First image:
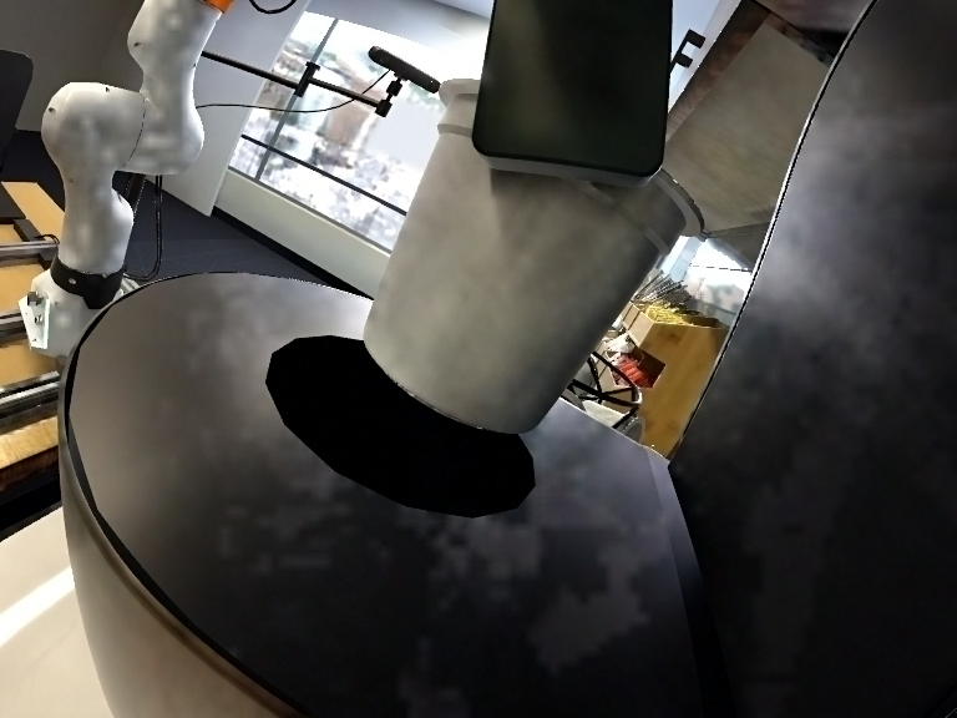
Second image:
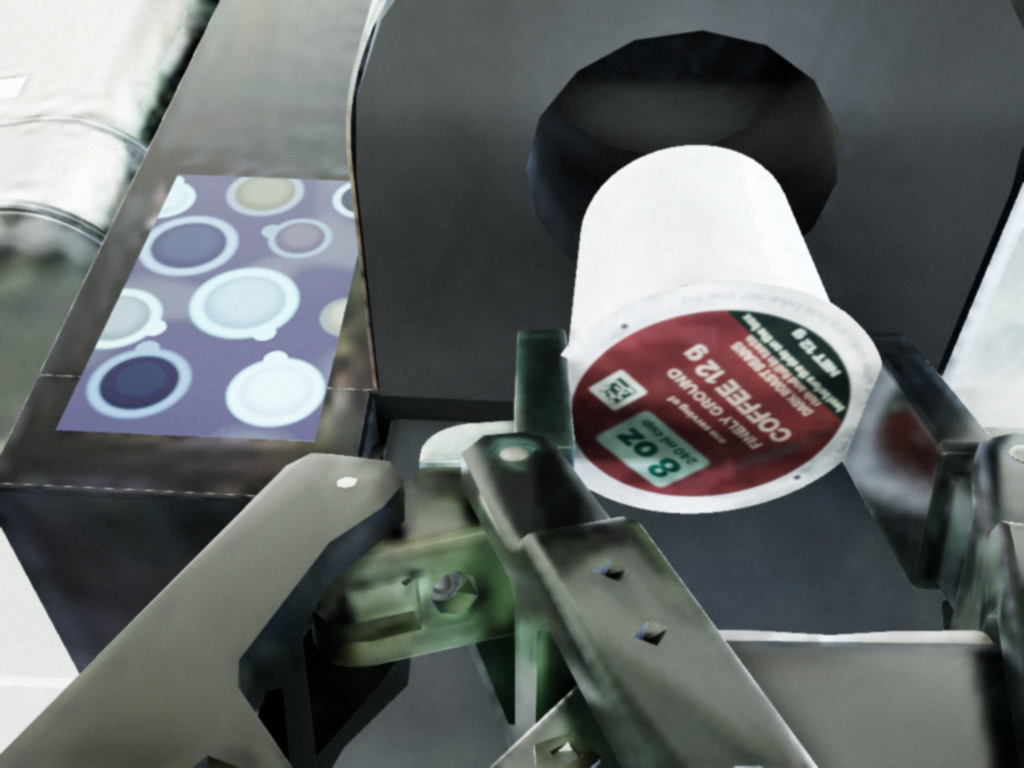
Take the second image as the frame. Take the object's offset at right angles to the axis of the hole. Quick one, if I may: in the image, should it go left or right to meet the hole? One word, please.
right

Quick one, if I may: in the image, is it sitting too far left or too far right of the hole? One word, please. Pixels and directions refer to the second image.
left

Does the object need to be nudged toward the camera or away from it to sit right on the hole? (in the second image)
Toward it
